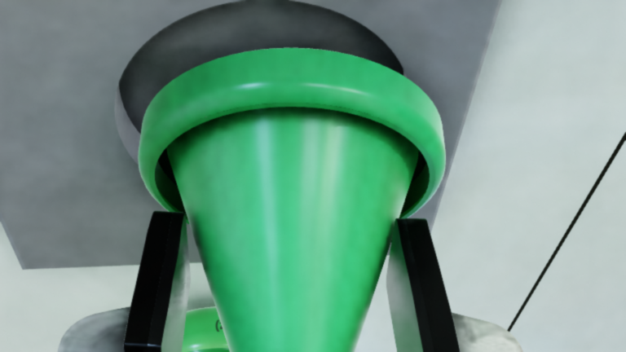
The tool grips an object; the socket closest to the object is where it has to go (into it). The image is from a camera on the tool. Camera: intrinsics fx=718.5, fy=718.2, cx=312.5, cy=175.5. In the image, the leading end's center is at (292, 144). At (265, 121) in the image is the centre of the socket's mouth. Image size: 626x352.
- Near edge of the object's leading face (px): (286, 46)
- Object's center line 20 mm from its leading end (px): (292, 219)
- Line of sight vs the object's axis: 56.9 deg
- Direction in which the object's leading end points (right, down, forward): [-0.01, -0.86, 0.51]
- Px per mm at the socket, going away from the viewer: 2.9
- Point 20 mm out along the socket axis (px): (269, 184)
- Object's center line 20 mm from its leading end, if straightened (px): (298, 211)
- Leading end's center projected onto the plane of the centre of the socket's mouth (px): (290, 119)

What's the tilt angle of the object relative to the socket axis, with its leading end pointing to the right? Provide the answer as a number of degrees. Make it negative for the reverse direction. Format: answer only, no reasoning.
4.3

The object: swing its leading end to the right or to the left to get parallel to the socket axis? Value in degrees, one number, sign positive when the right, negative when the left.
-4.3

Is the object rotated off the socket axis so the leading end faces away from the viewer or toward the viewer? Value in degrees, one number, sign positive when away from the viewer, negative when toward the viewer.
-9.7
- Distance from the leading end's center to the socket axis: 6.2 mm
